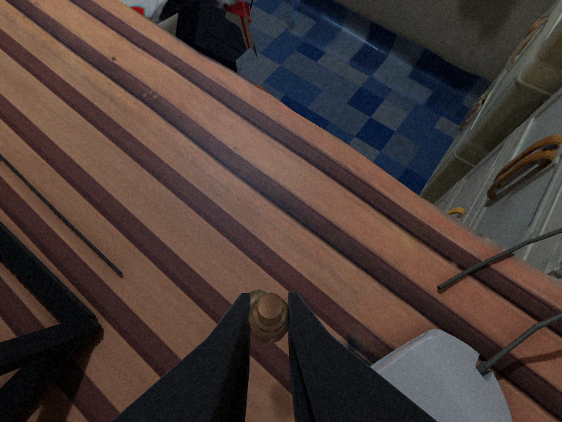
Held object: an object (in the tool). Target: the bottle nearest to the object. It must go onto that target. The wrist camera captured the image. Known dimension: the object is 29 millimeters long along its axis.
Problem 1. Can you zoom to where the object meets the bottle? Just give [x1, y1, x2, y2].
[210, 270, 320, 380]
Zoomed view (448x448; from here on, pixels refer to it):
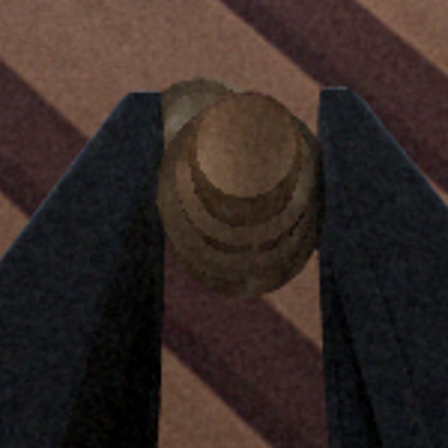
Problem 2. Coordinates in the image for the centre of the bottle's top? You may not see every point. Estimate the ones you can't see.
(197, 133)
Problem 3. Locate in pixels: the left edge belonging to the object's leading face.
(164, 213)
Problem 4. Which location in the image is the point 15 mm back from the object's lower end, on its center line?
(244, 182)
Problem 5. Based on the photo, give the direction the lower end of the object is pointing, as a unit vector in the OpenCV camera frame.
[-0.03, 0.47, 0.88]
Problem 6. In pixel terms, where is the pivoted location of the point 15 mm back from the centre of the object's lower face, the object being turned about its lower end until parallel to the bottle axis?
(239, 204)
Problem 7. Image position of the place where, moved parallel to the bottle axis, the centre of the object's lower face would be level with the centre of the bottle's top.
(245, 218)
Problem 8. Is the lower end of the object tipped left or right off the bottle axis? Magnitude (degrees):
1 deg left
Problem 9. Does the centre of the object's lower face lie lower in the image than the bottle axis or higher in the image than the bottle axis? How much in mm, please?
7.9 mm lower
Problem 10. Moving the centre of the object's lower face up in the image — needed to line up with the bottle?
Yes
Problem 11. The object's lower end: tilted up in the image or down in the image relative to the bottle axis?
Down
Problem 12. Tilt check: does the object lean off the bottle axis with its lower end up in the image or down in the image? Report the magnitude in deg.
6 deg down
